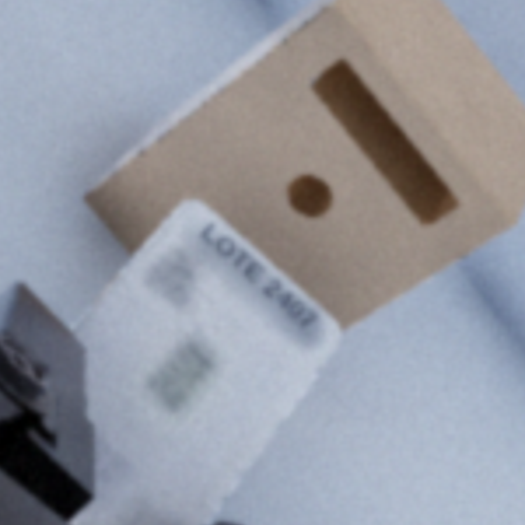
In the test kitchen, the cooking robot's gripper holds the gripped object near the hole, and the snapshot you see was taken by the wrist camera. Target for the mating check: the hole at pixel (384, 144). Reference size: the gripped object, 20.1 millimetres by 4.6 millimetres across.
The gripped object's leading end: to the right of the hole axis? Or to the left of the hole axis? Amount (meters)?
Left, 0.005 m

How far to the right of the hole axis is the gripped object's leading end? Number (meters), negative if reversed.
-0.005

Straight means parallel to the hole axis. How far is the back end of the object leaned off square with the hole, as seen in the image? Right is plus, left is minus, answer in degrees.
-13°

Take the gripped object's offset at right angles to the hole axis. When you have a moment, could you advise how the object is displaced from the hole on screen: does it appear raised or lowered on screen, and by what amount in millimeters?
Lowered, 2 mm

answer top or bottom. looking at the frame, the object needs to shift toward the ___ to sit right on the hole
top

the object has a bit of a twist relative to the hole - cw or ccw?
ccw

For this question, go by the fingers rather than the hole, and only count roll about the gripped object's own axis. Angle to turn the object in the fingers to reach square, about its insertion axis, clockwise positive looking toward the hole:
+11°

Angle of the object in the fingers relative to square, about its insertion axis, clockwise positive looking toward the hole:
-11°

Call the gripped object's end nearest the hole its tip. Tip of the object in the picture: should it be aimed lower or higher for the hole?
lower

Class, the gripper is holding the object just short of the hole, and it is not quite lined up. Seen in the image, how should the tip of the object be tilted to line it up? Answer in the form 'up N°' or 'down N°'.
down 18°

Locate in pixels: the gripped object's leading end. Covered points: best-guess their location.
(262, 269)

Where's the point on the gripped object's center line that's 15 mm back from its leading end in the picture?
(176, 375)

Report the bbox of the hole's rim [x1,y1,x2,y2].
[307, 56, 462, 228]

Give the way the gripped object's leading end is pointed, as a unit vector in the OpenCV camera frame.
[0.55, -0.64, 0.55]

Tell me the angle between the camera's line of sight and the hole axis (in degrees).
27°

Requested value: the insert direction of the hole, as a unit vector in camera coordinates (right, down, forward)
[0.36, -0.43, 0.83]

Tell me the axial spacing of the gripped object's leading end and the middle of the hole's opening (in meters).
0.028 m

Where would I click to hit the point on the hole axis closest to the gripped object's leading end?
(309, 255)

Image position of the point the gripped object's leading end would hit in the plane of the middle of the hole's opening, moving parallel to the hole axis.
(342, 158)

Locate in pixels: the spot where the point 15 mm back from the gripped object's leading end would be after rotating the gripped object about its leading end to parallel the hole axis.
(207, 344)
